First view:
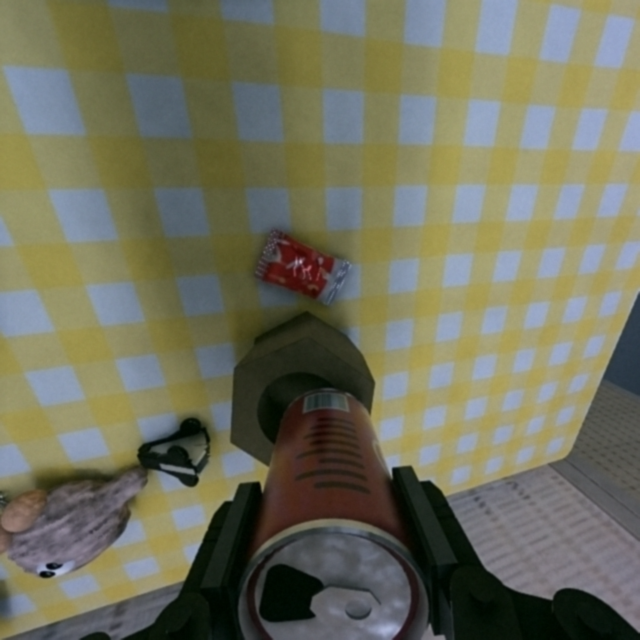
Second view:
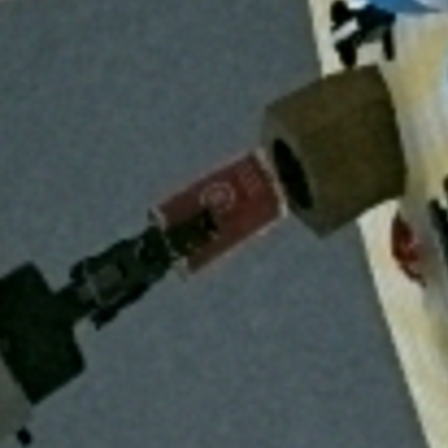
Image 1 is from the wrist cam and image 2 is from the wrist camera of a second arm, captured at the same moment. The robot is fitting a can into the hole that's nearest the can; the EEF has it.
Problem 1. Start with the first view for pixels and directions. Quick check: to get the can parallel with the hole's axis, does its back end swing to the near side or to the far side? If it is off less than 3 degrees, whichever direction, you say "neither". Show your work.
Leading end at (326, 430)
50 mm back along its center line: (329, 502)
If it were straight, that would be at (327, 504)
The difference has a component of 1.7 px to the near side
At about 2.3 px/mm, that's 1.7 / 2.3 = 0.7 mm
Its back end leans asin(0.7 / 50) = 1° that way, so its leading end points to the far side
Final answer: neither
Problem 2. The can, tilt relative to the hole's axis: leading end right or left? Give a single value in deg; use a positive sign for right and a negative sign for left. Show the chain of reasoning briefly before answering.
Leading end at (326, 430)
50 mm back along its center line: (329, 502)
If it were straight, that would be at (327, 504)
The difference has a component of 1.3 px right
At about 2.65 px/mm, that's 1.3 / 2.65 = 0.5 mm
Its back end leans asin(0.5 / 50) = 1° that way, so its leading end points left
Final answer: -1
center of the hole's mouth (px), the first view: (300, 413)
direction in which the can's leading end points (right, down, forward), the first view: [0.00, -0.17, 0.99]
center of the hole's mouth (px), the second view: (291, 174)
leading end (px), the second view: (267, 183)
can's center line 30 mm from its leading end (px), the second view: (232, 204)
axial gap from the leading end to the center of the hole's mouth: 14.3 mm
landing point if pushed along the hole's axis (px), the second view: (284, 174)
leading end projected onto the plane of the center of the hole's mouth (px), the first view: (326, 416)
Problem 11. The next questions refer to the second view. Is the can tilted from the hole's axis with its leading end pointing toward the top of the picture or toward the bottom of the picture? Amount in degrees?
up, 1 degree
